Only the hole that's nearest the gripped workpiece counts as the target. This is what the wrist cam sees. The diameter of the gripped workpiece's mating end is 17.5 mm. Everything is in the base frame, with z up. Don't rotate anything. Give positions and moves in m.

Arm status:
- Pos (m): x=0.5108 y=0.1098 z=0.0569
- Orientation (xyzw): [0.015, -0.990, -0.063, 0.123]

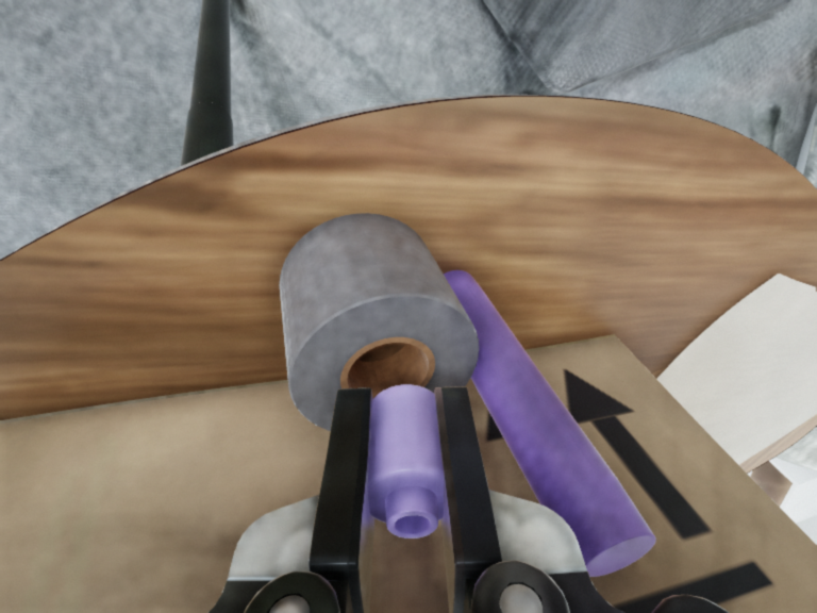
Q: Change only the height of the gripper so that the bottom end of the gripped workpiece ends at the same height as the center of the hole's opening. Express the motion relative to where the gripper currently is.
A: x=0.0000 y=0.0000 z=-0.0162
